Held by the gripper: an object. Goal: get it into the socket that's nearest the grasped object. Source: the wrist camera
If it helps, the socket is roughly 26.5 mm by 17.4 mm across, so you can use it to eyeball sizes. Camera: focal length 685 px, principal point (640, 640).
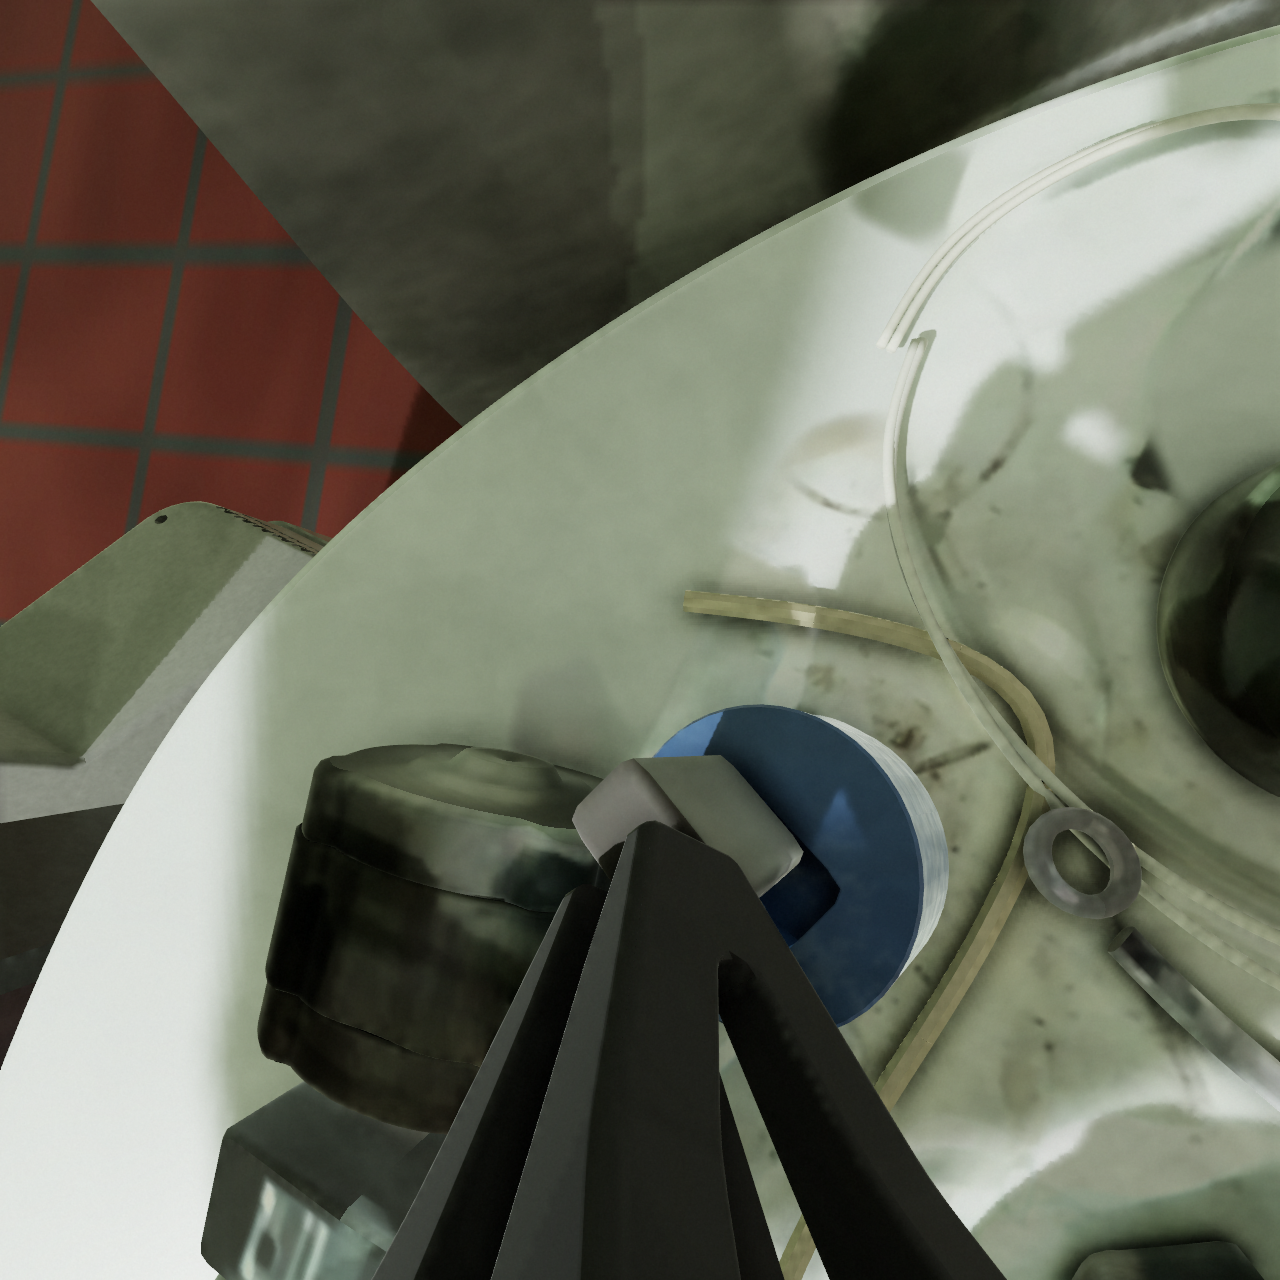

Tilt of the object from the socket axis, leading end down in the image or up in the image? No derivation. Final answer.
Up
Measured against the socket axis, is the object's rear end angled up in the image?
No
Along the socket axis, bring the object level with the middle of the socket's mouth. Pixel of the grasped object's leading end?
(741, 824)
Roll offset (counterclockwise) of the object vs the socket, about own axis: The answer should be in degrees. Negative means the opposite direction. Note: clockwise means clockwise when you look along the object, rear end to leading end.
-3
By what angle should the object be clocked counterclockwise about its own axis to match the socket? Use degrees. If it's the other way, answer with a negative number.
3
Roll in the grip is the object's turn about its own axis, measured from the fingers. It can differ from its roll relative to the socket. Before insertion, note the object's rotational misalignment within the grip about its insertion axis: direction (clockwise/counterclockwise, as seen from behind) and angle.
Counterclockwise, 10°
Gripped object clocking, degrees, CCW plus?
+10°
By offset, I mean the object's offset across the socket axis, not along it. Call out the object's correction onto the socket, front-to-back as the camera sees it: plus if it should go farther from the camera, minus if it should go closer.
-0.7 mm
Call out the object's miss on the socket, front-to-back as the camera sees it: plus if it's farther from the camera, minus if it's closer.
+0.7 mm
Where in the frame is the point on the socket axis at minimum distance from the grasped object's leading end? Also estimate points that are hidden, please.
(749, 863)
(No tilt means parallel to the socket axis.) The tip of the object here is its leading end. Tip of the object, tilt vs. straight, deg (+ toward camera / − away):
-4°
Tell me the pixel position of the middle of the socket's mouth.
(753, 862)
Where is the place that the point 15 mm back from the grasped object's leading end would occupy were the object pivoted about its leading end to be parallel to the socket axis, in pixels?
(699, 828)
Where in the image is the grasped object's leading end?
(737, 824)
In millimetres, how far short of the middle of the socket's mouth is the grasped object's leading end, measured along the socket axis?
1.9 mm
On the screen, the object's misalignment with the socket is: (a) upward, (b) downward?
(a) upward
